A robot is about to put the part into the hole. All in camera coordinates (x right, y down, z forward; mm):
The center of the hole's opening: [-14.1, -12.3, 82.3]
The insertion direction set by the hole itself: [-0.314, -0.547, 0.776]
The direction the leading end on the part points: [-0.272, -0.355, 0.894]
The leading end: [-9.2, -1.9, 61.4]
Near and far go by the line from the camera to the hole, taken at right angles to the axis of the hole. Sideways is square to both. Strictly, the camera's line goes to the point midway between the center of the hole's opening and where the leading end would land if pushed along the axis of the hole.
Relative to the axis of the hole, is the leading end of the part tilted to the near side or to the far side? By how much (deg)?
far side, 13 deg
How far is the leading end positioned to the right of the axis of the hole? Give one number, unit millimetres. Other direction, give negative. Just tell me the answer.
-1.7
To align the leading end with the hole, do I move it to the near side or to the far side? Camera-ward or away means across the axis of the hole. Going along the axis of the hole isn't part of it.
far side
